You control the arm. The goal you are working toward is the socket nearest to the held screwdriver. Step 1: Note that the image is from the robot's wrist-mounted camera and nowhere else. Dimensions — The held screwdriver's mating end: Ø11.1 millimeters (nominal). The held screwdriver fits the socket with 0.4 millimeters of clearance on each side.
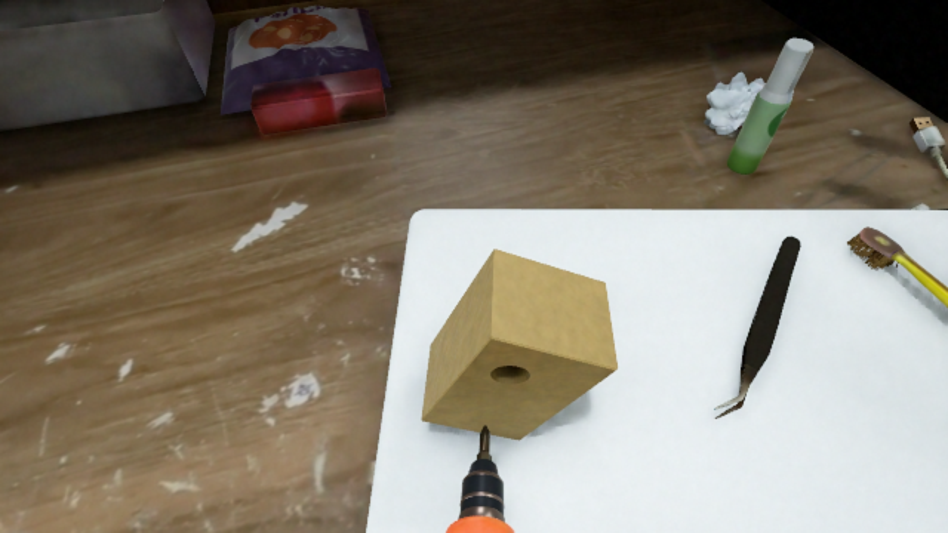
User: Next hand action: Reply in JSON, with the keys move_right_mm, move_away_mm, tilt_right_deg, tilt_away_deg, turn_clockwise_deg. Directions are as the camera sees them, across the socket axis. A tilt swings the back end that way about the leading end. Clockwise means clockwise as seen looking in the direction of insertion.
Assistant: {"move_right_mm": 7.0, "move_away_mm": -6.7, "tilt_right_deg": 0, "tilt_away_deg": 16, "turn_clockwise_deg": 0}

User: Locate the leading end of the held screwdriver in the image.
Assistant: x=485, y=425

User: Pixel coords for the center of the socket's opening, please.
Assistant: x=510, y=375

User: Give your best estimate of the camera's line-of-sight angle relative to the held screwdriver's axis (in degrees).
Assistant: 53 deg

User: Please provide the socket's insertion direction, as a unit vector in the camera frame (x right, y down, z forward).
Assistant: [0.05, -0.77, 0.63]

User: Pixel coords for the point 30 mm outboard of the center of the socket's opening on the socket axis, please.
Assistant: x=509, y=480

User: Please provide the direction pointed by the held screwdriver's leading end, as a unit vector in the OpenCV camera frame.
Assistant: [0.05, -0.57, 0.82]

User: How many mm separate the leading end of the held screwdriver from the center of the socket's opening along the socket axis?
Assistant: 13.2 mm

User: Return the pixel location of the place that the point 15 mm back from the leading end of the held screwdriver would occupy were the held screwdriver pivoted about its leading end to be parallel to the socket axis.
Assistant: x=483, y=479

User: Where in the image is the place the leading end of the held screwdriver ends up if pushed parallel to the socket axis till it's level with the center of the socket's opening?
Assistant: x=487, y=384
